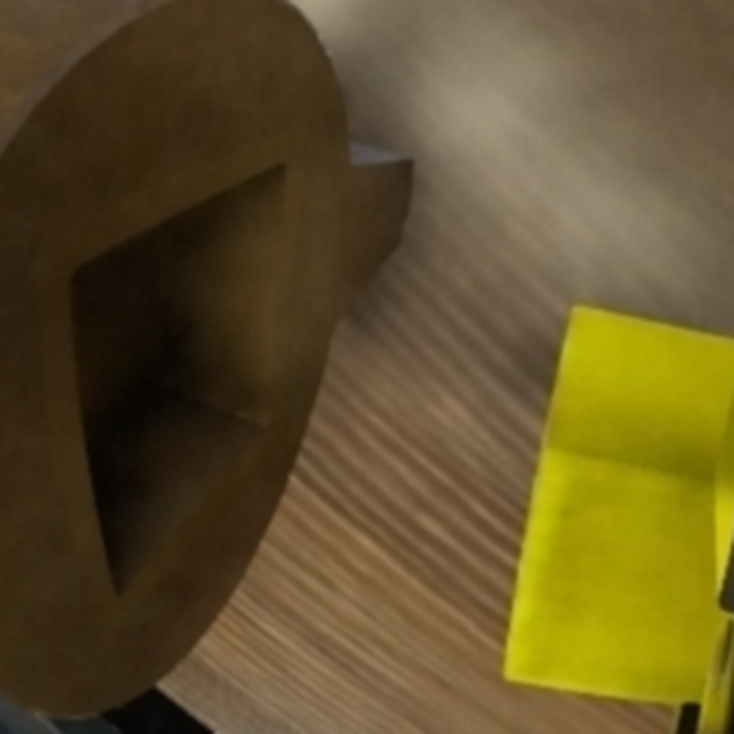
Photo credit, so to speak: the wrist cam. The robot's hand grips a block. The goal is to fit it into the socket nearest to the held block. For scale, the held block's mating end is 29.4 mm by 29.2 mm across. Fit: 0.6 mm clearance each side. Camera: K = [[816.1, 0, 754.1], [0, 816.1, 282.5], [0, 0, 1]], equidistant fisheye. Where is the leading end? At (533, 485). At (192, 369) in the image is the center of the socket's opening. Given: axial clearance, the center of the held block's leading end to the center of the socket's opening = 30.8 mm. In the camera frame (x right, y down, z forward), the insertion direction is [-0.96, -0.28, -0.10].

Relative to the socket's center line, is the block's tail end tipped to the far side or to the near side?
Far side
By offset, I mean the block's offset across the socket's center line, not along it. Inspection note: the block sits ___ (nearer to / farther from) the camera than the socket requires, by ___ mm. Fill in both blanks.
Farther from, 18.4 mm
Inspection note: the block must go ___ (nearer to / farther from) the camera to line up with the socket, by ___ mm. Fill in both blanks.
Nearer to, 18.4 mm
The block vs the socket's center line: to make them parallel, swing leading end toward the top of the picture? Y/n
Yes
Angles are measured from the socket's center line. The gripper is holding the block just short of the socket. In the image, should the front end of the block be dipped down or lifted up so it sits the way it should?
up
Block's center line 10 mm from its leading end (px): (628, 504)
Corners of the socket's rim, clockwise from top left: (66, 272), (287, 160), (272, 425), (117, 600)
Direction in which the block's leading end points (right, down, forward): [-0.95, -0.23, -0.21]
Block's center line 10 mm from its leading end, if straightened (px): (627, 512)
